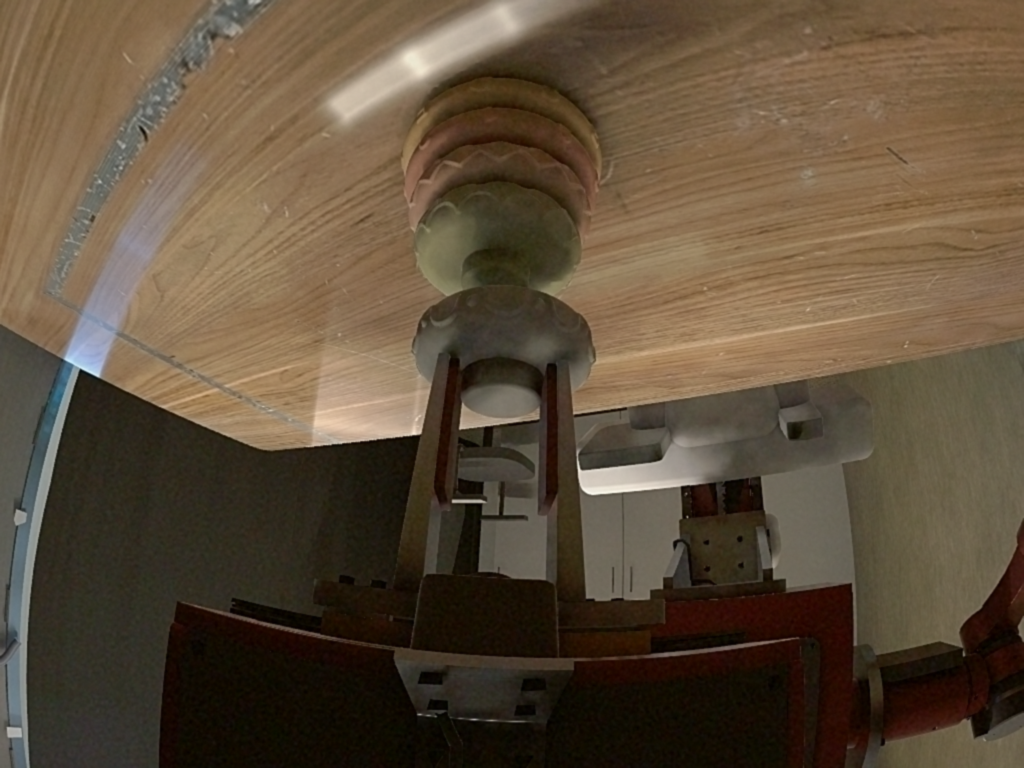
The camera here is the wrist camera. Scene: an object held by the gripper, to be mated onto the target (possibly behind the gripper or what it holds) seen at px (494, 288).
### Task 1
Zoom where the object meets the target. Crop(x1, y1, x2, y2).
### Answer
crop(380, 190, 640, 450)
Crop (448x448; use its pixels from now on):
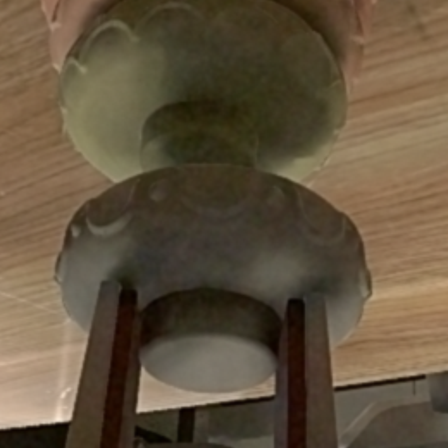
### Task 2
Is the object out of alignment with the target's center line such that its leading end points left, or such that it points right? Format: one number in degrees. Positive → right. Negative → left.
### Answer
0
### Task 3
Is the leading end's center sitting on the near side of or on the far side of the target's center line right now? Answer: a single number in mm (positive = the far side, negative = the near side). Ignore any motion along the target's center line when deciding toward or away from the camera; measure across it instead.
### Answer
-4.8
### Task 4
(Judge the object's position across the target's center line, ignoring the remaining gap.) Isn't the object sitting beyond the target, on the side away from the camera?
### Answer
No
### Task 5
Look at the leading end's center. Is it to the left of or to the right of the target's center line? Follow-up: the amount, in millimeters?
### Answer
Right, 5.1 mm
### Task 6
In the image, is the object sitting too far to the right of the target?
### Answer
Yes
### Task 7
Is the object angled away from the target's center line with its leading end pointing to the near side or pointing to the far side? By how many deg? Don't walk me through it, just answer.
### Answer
Far side, 4°
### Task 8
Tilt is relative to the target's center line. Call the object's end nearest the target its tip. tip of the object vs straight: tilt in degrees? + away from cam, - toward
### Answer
+4°
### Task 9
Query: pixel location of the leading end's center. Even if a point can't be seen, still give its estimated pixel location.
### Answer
(215, 247)
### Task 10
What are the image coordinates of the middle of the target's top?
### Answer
(196, 169)
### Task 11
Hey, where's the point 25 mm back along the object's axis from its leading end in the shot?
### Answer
(208, 358)
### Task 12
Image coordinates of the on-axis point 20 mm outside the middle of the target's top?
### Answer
(190, 247)
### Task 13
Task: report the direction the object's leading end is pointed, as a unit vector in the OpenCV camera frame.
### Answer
[0.04, -0.88, 0.48]
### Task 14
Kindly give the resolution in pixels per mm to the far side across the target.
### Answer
2.7
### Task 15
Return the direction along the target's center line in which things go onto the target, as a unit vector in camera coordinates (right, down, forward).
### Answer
[0.05, -0.91, 0.42]
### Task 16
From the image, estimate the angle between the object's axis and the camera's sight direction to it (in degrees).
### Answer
55°
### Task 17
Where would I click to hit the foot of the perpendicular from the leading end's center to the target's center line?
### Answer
(189, 257)
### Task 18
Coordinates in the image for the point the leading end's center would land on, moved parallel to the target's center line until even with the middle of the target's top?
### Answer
(220, 157)
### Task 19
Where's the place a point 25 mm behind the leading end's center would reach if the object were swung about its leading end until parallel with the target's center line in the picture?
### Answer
(207, 362)
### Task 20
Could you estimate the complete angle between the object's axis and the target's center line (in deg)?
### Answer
4°
